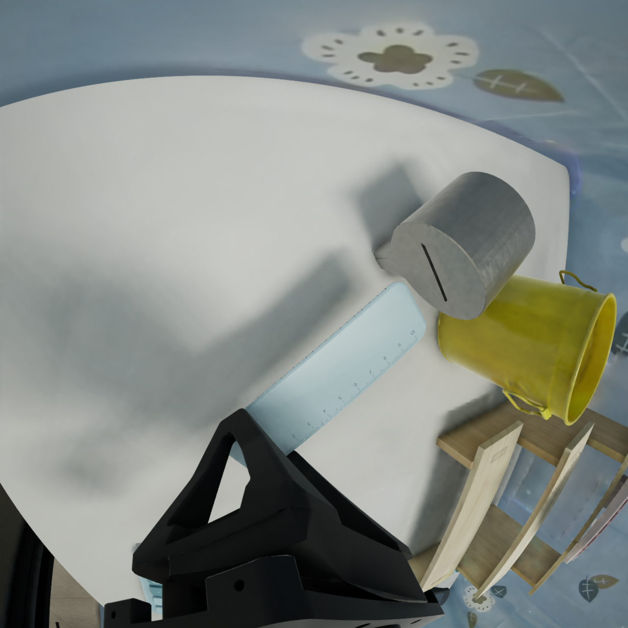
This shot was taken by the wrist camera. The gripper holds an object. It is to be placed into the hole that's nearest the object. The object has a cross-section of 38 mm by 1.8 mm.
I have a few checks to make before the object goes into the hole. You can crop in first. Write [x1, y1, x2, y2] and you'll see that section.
[230, 150, 520, 440]
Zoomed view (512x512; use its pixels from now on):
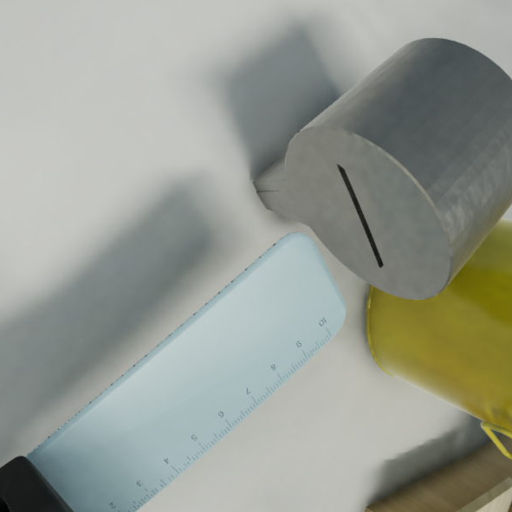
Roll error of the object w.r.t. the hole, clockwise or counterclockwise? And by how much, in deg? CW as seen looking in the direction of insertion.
counterclockwise, 2 deg
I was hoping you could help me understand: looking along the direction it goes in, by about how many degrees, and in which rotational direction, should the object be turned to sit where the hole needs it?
2° clockwise
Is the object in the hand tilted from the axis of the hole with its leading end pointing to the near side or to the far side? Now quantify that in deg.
near side, 4 deg
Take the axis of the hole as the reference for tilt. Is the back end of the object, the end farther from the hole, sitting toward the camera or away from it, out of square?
Away from it
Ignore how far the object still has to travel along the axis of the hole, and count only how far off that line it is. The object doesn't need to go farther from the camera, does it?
No, it doesn't.
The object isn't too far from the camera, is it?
Yes, it is.
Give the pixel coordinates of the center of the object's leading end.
[330, 272]
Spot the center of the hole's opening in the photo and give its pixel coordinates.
[362, 219]
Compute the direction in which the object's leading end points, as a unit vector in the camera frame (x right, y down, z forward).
[0.76, -0.64, 0.11]
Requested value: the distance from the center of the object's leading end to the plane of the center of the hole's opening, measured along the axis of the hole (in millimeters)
17.9 mm
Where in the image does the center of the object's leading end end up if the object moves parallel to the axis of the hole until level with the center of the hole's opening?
[368, 234]
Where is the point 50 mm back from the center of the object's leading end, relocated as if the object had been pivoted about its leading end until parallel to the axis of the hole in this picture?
[204, 391]
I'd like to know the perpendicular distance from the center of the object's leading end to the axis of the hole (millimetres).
5.9 mm
